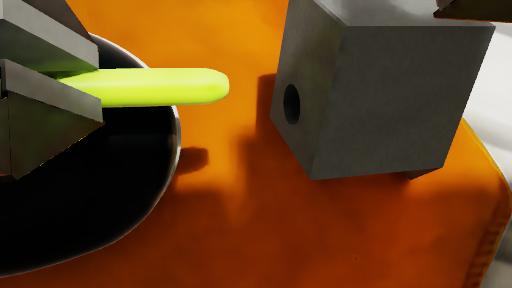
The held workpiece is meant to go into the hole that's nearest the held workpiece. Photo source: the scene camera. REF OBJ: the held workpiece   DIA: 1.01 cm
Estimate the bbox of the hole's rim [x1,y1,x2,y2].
[283, 84, 300, 125]

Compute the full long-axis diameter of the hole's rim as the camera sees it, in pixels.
42 px

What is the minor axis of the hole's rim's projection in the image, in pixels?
17 px

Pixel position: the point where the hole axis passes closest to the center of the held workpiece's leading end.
(224, 108)

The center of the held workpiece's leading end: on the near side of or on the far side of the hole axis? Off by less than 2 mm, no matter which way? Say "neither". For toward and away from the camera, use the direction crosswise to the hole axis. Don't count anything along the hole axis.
near side

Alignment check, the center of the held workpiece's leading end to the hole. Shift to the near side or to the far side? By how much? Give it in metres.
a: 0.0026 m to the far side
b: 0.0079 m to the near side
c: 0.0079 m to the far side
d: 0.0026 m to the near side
a

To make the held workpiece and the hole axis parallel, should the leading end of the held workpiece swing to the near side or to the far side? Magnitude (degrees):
near side, 1°

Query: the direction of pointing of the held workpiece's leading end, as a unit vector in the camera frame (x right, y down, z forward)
[0.93, -0.05, 0.35]

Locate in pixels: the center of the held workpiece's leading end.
(226, 85)

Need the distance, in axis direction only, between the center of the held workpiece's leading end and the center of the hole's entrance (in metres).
0.0206 m

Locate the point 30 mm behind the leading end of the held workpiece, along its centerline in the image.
(116, 87)

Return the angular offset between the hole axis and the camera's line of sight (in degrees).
67°

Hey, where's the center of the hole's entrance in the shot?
(291, 104)

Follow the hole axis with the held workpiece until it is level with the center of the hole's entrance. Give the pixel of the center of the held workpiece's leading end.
(294, 83)

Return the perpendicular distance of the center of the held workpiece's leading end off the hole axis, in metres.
0.0067 m
